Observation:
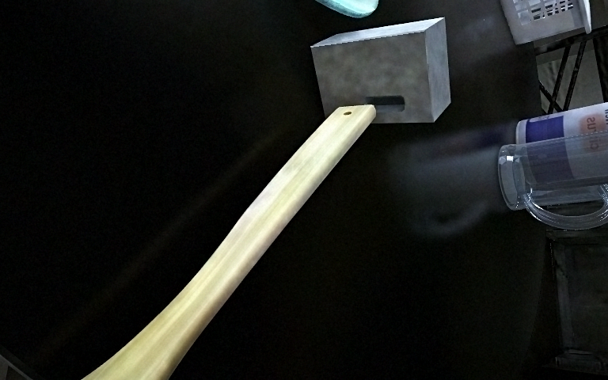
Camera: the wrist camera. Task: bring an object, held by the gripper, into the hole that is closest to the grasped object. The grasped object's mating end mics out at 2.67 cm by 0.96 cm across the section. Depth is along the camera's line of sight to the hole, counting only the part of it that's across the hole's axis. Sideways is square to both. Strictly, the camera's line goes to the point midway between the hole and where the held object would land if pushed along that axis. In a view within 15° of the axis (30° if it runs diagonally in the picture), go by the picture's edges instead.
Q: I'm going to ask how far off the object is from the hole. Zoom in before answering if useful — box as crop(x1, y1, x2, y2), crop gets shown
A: crop(250, 20, 460, 230)
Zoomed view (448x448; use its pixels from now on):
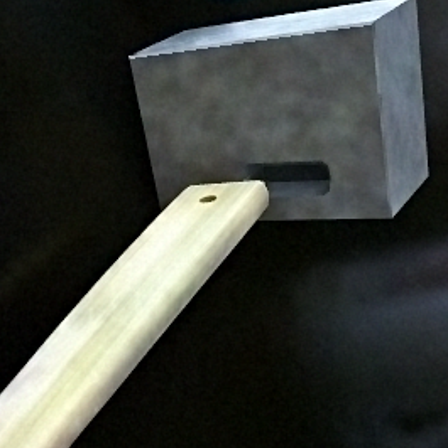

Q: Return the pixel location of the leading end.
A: (228, 194)

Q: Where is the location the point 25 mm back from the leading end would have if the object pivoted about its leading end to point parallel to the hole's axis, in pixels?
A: (188, 225)

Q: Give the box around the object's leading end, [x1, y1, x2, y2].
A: [187, 178, 270, 209]

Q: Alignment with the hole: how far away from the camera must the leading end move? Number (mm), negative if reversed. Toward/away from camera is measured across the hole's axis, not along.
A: -12.6

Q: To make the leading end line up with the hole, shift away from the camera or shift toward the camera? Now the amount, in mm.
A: toward, 12.6 mm

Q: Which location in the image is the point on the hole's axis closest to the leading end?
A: (272, 190)

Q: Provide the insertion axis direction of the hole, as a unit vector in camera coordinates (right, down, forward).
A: [0.53, -0.48, 0.70]

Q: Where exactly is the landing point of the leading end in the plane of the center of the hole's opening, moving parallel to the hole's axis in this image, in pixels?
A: (241, 184)

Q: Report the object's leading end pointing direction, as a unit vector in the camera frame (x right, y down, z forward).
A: [0.46, -0.57, 0.68]

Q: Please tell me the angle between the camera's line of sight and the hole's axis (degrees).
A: 30°

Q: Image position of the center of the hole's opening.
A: (285, 179)

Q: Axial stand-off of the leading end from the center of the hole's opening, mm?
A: 8.8 mm

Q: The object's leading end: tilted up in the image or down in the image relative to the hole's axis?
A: up

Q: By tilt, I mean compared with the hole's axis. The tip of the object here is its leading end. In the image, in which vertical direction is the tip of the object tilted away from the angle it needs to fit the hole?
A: Up
